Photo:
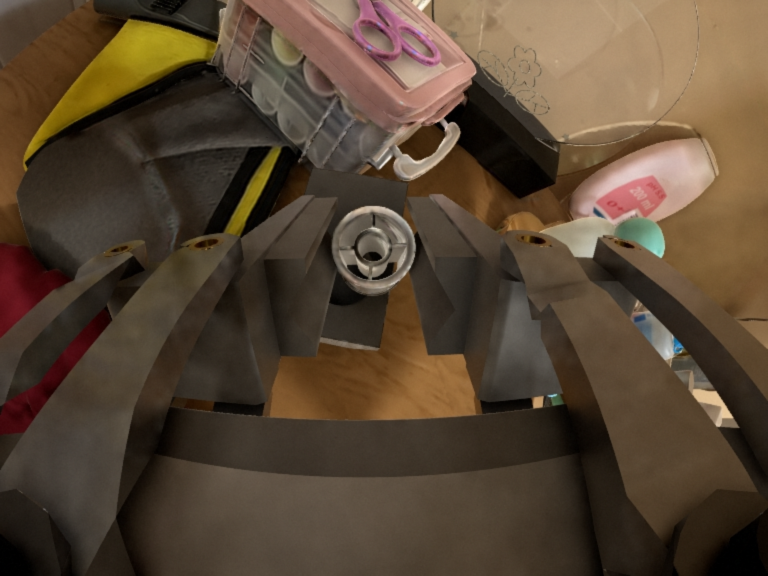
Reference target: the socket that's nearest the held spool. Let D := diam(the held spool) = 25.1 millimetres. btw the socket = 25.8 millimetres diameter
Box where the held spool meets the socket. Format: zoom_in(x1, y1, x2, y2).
zoom_in(230, 130, 460, 360)
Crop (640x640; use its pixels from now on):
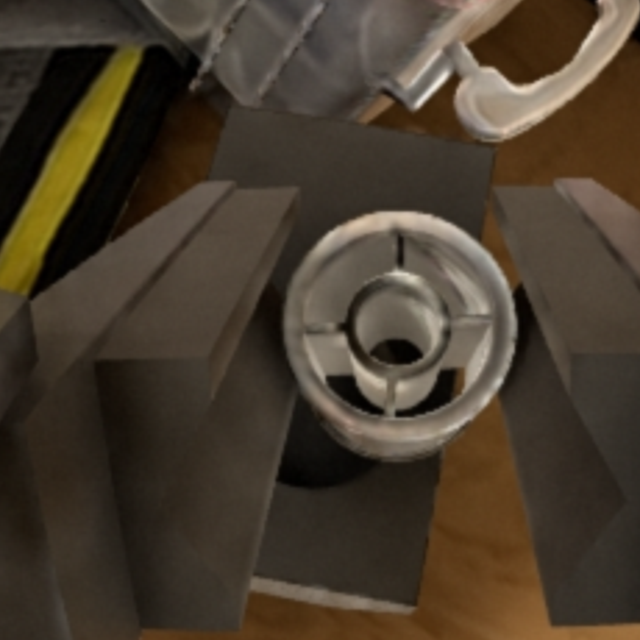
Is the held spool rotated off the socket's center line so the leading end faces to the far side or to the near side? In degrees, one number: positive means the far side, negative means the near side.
8
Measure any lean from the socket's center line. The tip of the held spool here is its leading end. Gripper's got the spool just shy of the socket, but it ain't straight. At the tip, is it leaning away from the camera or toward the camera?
Away
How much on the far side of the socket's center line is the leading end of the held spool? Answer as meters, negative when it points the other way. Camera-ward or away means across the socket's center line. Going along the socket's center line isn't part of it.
0.0018
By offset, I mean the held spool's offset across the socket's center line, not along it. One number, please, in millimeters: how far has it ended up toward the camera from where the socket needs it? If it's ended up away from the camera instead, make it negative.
-1.8 mm
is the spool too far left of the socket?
no
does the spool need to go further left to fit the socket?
yes
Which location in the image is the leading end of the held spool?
(395, 370)
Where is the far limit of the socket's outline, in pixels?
(309, 312)
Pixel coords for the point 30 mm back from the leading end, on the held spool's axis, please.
(398, 329)
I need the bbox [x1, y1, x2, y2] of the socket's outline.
[224, 312, 406, 488]
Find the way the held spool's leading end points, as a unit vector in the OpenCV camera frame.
[-0.04, 0.07, 1.00]
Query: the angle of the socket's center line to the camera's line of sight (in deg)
15°
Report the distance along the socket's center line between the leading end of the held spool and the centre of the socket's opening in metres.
0.0047 m
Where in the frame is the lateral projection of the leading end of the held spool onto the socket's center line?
(312, 389)
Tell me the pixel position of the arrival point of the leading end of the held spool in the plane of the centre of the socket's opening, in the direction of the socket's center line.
(394, 379)
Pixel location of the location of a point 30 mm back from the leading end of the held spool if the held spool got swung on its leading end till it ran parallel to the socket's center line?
(401, 289)
